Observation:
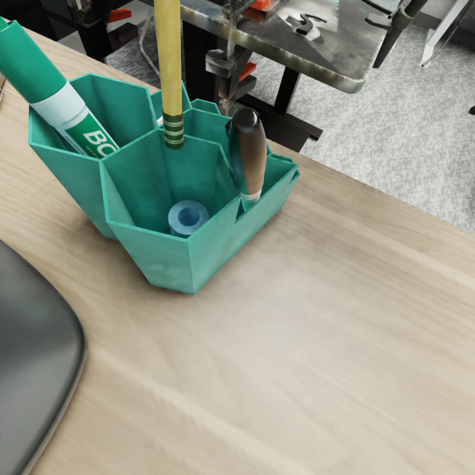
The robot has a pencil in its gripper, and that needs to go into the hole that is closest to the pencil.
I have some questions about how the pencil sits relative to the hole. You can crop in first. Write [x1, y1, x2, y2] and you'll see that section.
[100, 70, 300, 270]
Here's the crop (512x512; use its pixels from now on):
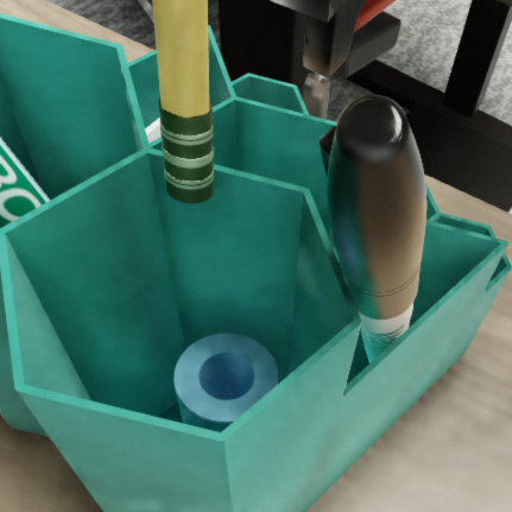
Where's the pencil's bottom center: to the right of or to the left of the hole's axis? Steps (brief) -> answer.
Bottom at [190, 190], hole at [226, 375]
Gap along the axis ≈ 49.2 mm
Pushed straight in, it lands at [211, 350]
Its miss has a component of 12.7 px to the left
Scale that way ≈ 4.28 px/mm
Offset = 12.7 / 4.28 = 3.0 mm
Answer: Left
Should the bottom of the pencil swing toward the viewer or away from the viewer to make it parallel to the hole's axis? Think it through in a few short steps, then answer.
Bottom at [190, 190]
20 mm back along its center line: [183, 67]
If it were straight, that would be at [175, 79]
The difference has a component of 13.4 px away from the viewer
At about 4.68 px/mm, that's 13.4 / 4.68 = 2.9 mm
Its upper end leans asin(2.9 / 20) = 8° that way, so its bottom points toward the viewer
Answer: Away
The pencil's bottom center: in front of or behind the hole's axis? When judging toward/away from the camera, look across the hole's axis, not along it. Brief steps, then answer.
Bottom at [190, 190], hole at [226, 375]
Gap along the axis ≈ 49.2 mm
Pushed straight in, it lands at [211, 350]
Its miss has a component of 26.5 px away from the viewer
Scale that way ≈ 3.59 px/mm
Offset = 26.5 / 3.59 = 7.4 mm
Answer: Behind
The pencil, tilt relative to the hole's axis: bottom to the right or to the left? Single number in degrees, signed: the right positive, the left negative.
-4
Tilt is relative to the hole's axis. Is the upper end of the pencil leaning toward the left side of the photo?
No
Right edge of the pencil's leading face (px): [214, 191]
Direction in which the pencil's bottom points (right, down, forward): [-0.17, 0.57, 0.81]
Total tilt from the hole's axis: 9 deg
